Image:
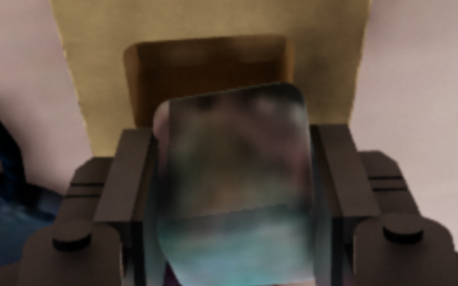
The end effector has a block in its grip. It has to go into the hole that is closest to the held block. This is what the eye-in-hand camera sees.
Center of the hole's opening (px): (210, 88)
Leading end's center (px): (237, 126)
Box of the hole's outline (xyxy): [117, 33, 296, 135]
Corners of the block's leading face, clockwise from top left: (151, 91), (297, 73), (314, 158), (185, 172)
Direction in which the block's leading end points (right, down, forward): [-0.01, -0.80, 0.60]
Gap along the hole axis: 0.0029 m
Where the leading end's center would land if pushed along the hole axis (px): (236, 112)
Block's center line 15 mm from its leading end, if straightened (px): (239, 203)

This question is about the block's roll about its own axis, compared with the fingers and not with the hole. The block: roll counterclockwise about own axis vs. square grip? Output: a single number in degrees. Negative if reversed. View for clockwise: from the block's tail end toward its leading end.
+9

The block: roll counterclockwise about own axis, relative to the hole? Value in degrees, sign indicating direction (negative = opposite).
+9

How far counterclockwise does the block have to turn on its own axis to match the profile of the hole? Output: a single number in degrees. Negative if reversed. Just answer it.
-9

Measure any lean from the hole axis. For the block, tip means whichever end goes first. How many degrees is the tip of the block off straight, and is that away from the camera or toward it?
3°, away from the camera

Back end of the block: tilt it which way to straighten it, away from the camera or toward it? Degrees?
Away from the camera, 3°

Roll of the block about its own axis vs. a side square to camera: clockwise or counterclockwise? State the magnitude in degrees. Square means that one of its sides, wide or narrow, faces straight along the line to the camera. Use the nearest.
9 degrees counterclockwise

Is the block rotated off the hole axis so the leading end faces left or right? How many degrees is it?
0 degrees

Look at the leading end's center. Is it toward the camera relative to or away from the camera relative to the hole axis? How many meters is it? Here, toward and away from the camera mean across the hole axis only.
0.0079 m away
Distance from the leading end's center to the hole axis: 0.0091 m
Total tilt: 3 degrees
